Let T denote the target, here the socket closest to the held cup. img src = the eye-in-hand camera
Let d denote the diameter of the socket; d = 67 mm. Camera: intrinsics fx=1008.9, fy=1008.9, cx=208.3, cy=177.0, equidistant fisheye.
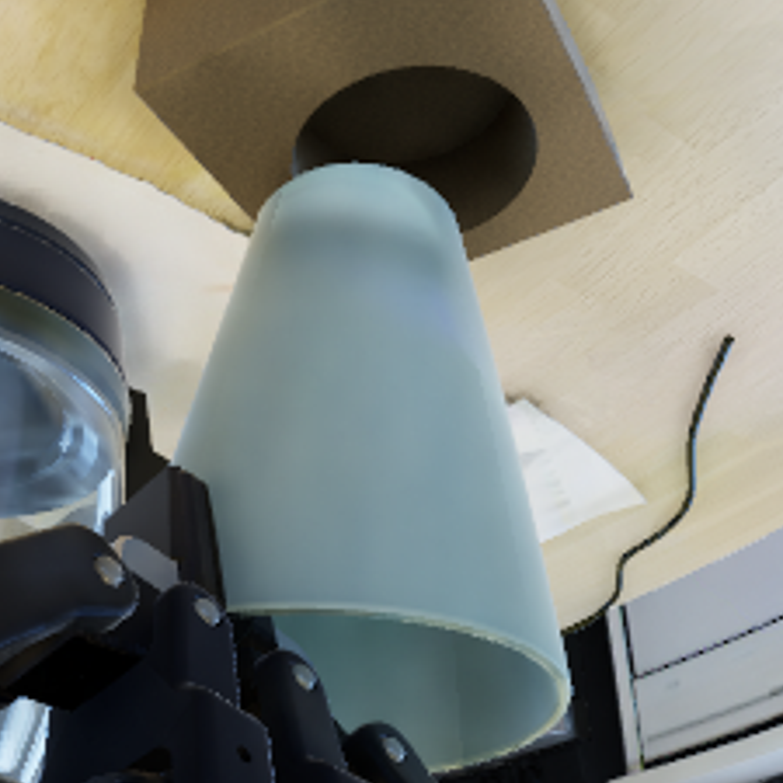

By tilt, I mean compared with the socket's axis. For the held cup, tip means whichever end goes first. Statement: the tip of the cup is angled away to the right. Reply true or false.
true
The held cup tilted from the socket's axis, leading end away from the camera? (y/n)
Yes
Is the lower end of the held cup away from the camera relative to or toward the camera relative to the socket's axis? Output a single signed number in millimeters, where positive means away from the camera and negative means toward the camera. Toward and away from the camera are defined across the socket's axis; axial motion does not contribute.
8.3
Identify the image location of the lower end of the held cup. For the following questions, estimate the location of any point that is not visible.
(356, 242)
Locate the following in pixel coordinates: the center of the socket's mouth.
(415, 162)
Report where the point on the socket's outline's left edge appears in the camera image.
(292, 177)
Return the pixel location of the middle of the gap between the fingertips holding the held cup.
(176, 523)
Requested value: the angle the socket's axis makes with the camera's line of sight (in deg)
46 degrees
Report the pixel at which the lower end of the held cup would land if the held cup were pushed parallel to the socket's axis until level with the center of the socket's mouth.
(352, 191)
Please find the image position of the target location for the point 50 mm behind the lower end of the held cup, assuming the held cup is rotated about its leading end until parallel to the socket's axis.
(368, 405)
